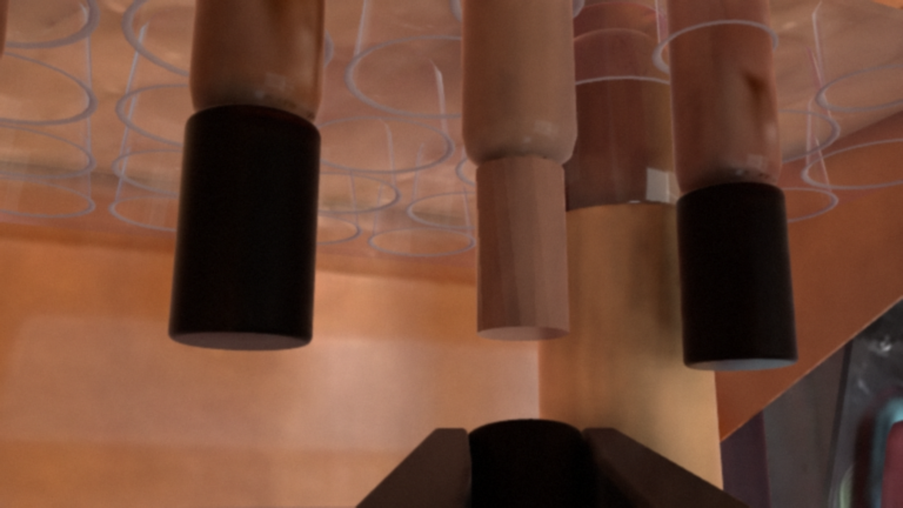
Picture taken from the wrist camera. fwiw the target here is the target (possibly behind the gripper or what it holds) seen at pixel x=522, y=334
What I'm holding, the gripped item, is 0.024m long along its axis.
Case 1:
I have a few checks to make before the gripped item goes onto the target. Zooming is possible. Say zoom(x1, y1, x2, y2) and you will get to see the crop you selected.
zoom(360, 208, 660, 508)
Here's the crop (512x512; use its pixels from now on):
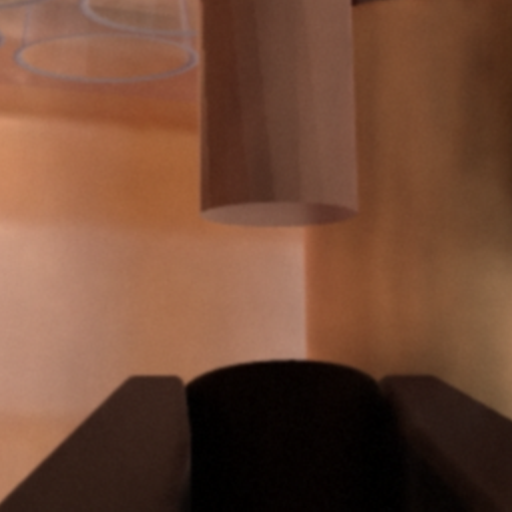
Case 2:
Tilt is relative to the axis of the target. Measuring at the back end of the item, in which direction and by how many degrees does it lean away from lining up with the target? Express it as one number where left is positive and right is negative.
-1.6°
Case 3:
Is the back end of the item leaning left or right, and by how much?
Right, 1.6°
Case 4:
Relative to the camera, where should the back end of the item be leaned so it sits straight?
Away from the camera
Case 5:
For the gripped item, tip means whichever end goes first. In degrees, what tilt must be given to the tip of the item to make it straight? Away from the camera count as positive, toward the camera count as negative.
-13.7°
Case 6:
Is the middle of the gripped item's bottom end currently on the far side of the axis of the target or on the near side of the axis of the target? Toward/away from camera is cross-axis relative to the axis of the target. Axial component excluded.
far side
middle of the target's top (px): (277, 215)
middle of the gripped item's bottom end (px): (280, 386)
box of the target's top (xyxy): [198, 202, 357, 227]
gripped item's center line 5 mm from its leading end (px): (283, 454)
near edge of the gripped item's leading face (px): (278, 356)
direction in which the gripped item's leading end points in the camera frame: [-0.01, -0.88, 0.47]
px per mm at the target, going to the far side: 2.2
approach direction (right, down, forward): [0.00, -0.97, 0.25]
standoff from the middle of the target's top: 11.3 mm
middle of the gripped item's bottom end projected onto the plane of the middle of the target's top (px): (277, 234)
